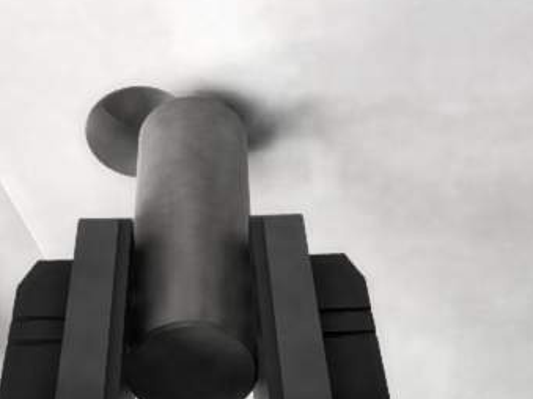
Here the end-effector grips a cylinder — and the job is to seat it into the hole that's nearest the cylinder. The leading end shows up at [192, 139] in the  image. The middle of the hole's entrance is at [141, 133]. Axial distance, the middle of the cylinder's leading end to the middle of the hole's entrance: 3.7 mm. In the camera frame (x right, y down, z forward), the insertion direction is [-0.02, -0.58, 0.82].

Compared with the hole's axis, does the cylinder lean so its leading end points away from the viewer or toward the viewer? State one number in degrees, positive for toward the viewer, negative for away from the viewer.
-1
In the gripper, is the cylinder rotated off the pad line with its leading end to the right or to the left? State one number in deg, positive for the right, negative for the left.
1
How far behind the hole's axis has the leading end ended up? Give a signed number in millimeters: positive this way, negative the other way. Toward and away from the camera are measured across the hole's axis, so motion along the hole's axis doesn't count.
-2.1
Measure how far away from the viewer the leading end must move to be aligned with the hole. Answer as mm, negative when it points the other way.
2.1
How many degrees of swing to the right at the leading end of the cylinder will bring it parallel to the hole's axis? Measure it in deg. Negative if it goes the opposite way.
1
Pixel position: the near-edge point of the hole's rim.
[144, 86]
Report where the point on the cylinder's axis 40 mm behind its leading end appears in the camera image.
[192, 320]
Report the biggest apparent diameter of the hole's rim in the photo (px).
111 px
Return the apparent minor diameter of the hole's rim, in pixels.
90 px
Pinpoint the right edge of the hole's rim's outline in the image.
[197, 137]
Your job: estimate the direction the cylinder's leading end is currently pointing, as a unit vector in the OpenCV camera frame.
[-0.04, -0.56, 0.83]
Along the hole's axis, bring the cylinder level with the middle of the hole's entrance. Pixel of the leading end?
[193, 125]
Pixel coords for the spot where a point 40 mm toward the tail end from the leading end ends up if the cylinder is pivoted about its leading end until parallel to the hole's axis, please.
[185, 325]
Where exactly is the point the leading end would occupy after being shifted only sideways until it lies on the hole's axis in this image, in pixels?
[140, 147]
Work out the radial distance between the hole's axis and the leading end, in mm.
8.0 mm
